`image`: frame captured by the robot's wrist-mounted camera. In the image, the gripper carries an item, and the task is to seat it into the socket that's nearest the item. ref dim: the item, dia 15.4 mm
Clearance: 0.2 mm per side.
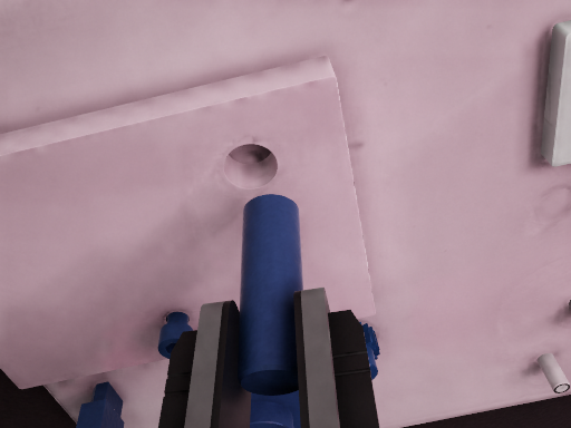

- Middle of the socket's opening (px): (250, 167)
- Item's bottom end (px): (271, 210)
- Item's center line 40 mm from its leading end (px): (272, 345)
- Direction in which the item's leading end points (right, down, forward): [-0.02, -0.77, 0.64]
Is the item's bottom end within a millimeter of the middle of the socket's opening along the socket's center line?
No
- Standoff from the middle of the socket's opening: 23 mm
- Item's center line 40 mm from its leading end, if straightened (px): (283, 324)
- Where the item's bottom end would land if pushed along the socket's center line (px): (266, 165)
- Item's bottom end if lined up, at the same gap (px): (253, 213)
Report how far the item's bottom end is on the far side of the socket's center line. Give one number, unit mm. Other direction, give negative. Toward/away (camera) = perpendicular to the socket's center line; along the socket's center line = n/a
0
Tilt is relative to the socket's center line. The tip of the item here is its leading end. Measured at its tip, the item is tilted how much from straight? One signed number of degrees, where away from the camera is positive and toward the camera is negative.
-12°
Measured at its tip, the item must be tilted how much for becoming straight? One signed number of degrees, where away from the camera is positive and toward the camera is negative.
+12°
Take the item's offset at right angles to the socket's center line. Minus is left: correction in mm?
-5 mm
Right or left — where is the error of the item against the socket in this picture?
Right
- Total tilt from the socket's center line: 12 deg
